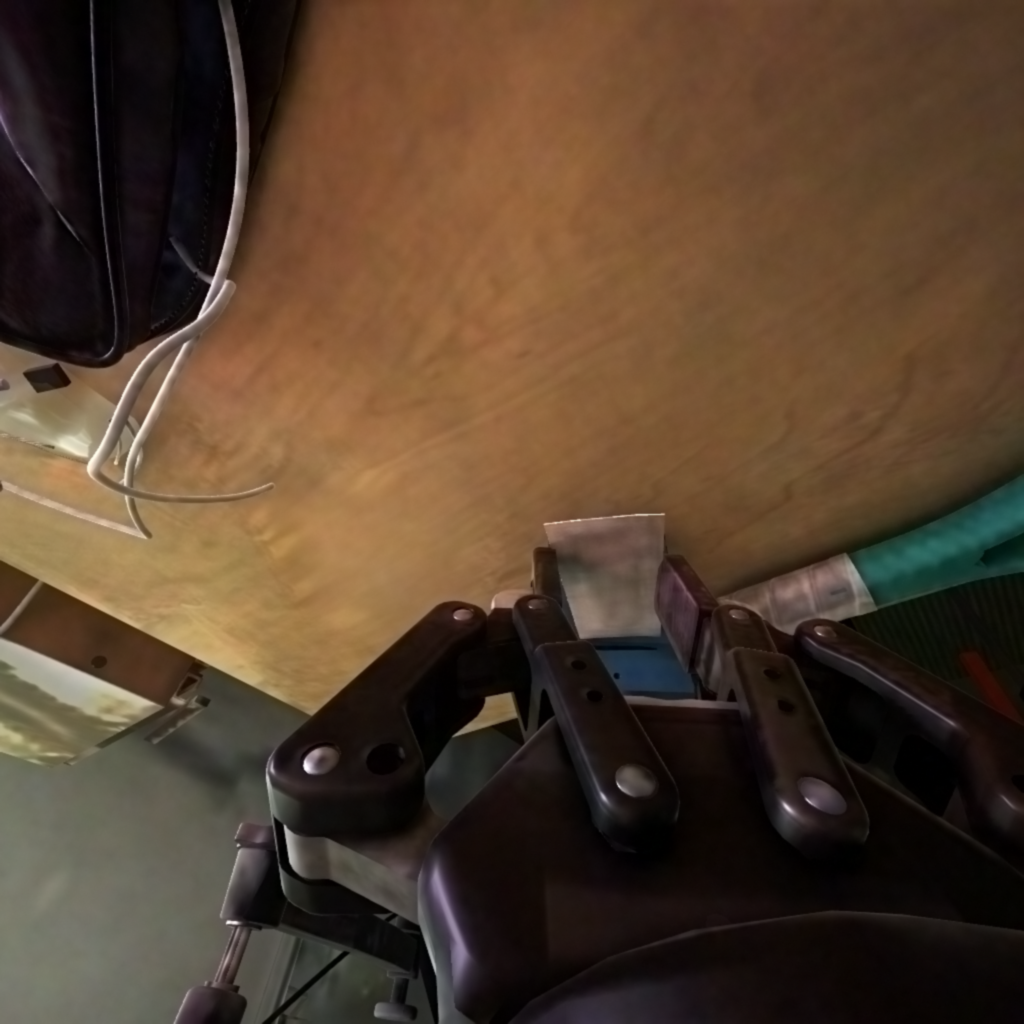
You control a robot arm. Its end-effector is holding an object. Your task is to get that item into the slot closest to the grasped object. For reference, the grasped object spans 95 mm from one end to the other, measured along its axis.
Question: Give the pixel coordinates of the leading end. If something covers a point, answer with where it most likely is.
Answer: (619, 636)
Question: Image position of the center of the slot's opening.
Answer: (614, 648)
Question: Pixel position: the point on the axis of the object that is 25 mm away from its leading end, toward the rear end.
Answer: (616, 614)
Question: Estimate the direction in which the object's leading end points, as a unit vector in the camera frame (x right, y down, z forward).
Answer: [0.23, 0.57, 0.79]
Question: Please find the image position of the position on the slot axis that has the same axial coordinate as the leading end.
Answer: (615, 642)
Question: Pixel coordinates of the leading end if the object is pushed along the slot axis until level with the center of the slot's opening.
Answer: (619, 642)
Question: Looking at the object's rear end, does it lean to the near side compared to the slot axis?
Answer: Yes
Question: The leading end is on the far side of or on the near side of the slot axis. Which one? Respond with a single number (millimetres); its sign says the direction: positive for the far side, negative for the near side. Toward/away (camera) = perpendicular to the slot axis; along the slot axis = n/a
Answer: 3
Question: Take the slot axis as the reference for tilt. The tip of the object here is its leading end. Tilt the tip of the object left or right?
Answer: Left
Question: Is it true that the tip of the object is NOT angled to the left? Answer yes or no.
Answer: yes
